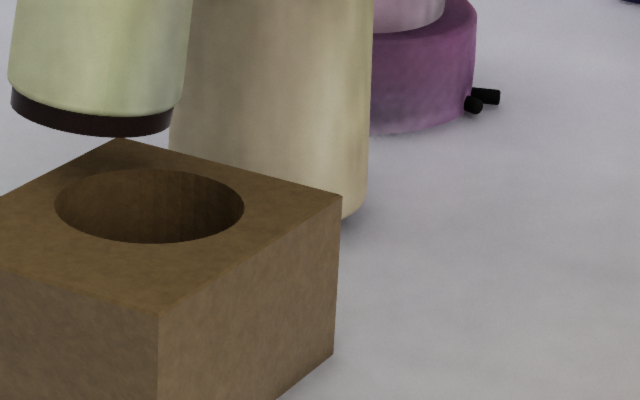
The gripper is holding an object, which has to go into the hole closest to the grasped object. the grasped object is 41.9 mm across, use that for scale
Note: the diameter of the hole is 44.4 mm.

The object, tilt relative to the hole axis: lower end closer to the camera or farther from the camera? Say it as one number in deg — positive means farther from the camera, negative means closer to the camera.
-2.9
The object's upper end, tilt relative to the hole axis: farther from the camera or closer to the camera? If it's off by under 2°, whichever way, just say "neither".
farther
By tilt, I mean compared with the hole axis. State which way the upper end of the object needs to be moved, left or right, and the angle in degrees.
Left, 6.4 degrees
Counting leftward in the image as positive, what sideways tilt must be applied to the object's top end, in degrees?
6.4°
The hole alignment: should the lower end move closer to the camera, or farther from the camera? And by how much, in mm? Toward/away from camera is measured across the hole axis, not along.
closer, 22.6 mm
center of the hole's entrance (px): [149, 204]
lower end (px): [91, 110]
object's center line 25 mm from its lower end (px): [103, 10]
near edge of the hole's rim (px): [150, 243]
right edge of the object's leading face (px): [171, 120]
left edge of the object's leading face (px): [10, 100]
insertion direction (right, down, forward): [-0.05, 0.92, 0.39]
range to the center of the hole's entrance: 45.3 cm
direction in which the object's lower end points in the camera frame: [-0.16, 0.93, 0.33]
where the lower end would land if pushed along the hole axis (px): [91, 167]
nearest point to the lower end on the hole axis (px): [150, 145]
